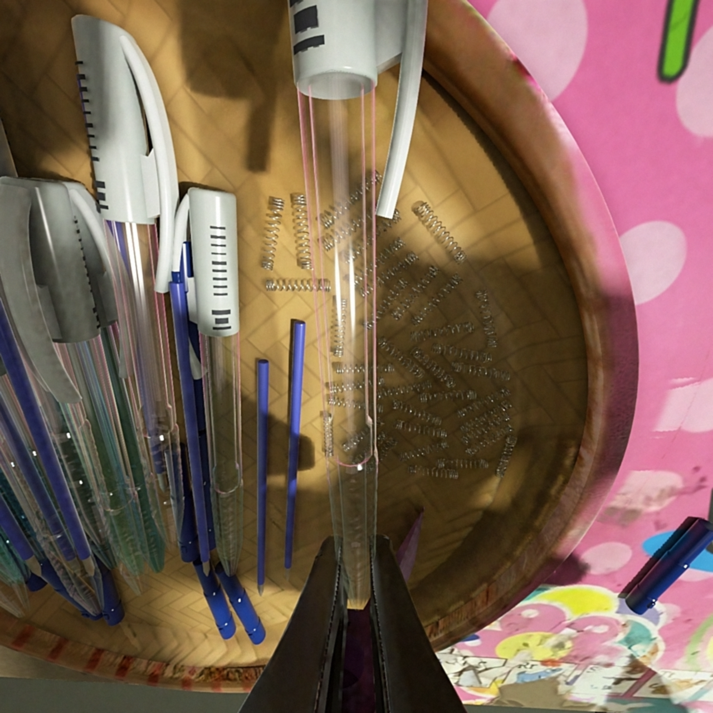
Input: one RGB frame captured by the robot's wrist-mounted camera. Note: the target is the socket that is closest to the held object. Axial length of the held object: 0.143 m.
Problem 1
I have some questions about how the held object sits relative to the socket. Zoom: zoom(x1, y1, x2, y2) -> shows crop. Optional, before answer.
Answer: zoom(270, 463, 520, 713)
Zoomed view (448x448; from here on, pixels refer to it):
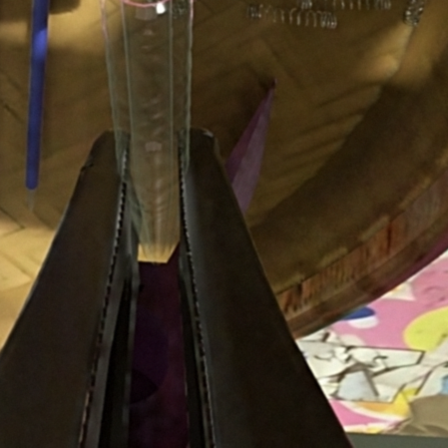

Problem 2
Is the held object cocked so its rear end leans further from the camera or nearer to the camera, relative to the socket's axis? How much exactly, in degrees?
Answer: further, 1°

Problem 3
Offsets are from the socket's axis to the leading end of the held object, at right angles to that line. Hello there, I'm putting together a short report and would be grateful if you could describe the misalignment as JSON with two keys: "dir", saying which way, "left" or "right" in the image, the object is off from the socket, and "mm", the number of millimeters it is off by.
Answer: {"dir": "right", "mm": 2.9}

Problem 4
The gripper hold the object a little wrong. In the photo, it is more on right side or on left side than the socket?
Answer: Right side

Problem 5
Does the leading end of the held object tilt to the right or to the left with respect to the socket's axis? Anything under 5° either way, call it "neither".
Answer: neither

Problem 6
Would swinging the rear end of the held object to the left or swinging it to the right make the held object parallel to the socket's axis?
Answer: right

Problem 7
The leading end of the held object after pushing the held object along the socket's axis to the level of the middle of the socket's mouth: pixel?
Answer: [155, 275]

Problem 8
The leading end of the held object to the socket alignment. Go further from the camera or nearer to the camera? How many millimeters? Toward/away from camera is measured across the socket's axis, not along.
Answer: nearer, 9.2 mm

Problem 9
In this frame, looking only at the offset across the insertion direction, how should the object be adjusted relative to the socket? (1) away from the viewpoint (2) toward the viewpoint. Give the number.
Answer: 2

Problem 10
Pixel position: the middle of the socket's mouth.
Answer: [131, 350]

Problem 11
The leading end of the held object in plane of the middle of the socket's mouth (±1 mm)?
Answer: no

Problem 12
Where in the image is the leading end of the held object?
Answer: [157, 250]
